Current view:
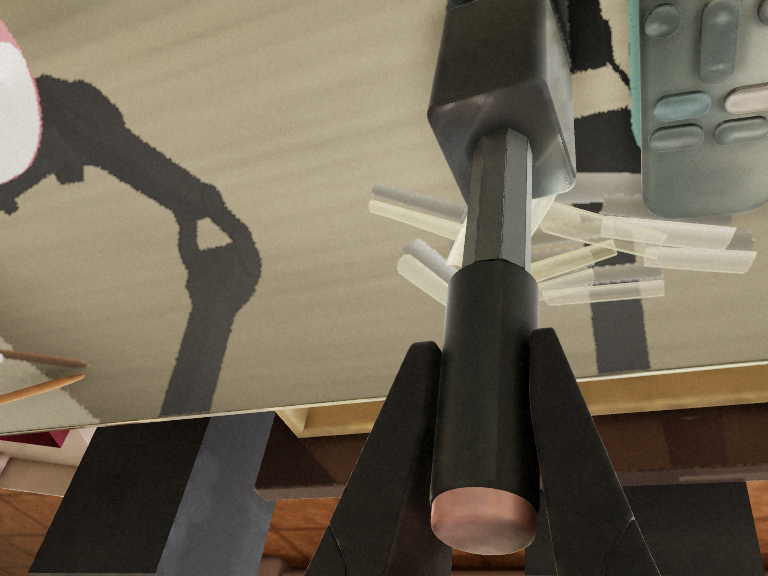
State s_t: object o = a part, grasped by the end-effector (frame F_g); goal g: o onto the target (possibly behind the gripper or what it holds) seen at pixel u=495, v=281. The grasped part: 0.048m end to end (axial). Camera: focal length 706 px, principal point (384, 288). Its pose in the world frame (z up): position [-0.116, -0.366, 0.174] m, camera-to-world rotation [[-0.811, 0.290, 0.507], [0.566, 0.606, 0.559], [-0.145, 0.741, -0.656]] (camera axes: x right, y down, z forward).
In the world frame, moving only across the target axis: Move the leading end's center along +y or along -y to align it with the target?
-y

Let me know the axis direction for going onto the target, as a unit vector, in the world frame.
[0.00, 0.00, -1.00]

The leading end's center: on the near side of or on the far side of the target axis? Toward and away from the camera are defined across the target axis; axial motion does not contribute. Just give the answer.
far side

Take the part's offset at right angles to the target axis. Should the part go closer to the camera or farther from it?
Closer

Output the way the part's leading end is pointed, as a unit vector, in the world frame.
[0.01, -0.01, -1.00]

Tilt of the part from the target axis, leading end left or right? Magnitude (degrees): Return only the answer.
left, 1 deg

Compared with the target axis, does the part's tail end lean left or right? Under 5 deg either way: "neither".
neither

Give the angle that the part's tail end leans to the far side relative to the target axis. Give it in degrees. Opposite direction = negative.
1
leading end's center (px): (492, 292)
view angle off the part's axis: 49 deg
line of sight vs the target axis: 47 deg
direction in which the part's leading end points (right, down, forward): [0.13, -0.75, 0.65]
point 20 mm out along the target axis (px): (490, 369)

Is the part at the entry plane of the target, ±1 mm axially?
yes
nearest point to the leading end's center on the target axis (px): (495, 284)
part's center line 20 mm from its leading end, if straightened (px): (487, 379)
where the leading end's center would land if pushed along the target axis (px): (492, 289)
